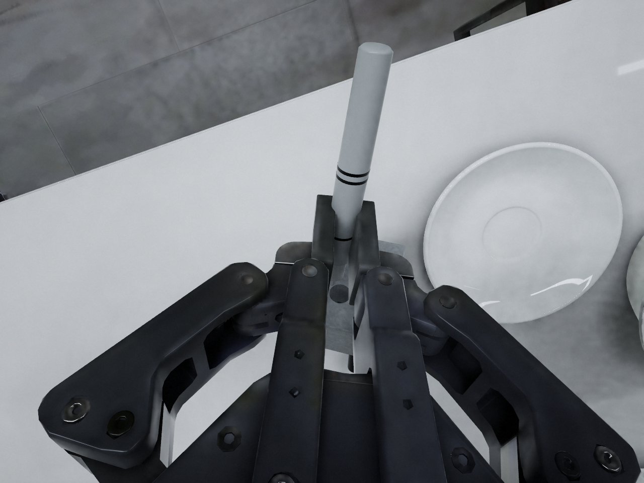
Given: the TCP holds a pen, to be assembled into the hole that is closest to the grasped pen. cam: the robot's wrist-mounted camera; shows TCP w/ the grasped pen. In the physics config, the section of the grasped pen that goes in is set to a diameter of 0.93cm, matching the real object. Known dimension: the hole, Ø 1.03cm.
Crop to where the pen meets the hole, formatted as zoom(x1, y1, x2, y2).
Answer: zoom(280, 220, 380, 320)
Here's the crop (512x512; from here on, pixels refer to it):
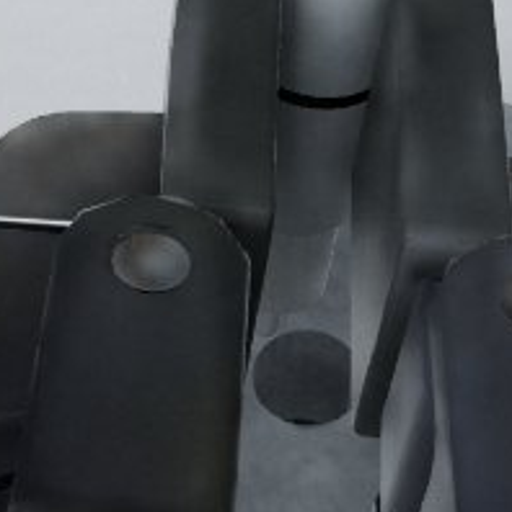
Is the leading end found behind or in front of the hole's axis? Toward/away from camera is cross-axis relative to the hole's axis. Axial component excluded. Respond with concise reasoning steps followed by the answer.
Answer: Leading end at (262, 332), hole at (307, 377)
Gap along the axis ≈ 6.2 mm
Pushed straight in, it lands at (260, 367)
Its miss has a component of 5.6 px away from the viewer
Scale that way ≈ 9.31 px/mm
Offset = 5.6 / 9.31 = 0.6 mm
Answer: behind
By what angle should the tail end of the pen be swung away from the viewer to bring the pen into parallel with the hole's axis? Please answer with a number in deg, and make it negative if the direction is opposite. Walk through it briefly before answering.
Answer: If it were straight, the pen would be seen about 31° from end-on
It's seen about 42° from end-on
Its tail end leans 42 - 31 = 11° away from the viewer, so its leading end points toward the viewer
Answer: -11
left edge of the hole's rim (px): (251, 372)
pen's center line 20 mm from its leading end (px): (290, 174)
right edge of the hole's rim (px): (363, 382)
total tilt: 11 degrees
